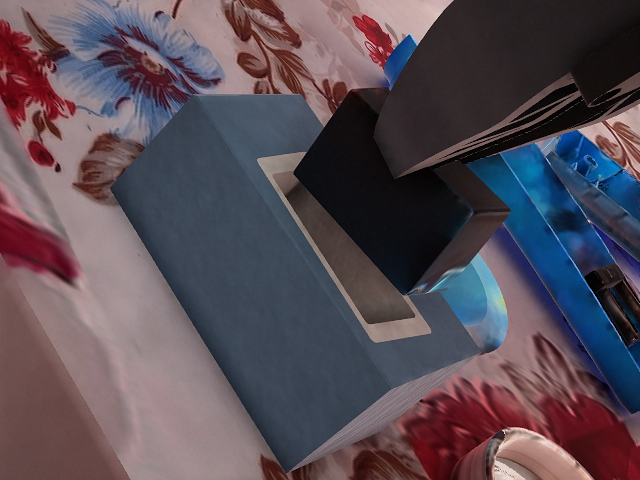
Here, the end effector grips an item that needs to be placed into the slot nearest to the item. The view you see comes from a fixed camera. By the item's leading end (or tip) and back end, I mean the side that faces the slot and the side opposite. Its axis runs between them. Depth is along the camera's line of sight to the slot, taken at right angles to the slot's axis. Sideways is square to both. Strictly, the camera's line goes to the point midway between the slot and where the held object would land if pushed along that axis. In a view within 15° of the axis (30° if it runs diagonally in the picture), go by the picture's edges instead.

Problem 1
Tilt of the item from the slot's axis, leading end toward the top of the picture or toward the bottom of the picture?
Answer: Down
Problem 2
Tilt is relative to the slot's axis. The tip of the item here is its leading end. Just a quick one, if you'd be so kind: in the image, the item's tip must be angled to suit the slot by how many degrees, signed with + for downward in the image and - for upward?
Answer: -9°
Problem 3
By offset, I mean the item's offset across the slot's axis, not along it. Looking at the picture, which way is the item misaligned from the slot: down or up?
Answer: Down
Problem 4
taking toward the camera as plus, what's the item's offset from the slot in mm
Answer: +1 mm
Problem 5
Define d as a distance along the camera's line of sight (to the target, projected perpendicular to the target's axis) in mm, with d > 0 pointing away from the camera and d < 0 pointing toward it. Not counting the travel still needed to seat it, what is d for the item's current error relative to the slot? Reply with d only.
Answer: -1
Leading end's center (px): (365, 231)
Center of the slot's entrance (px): (341, 245)
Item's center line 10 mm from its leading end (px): (389, 200)
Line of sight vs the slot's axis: 61°
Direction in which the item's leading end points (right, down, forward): [-0.53, 0.72, 0.45]
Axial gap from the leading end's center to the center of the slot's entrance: 8 mm
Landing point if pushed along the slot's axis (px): (344, 251)
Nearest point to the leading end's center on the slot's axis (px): (362, 225)
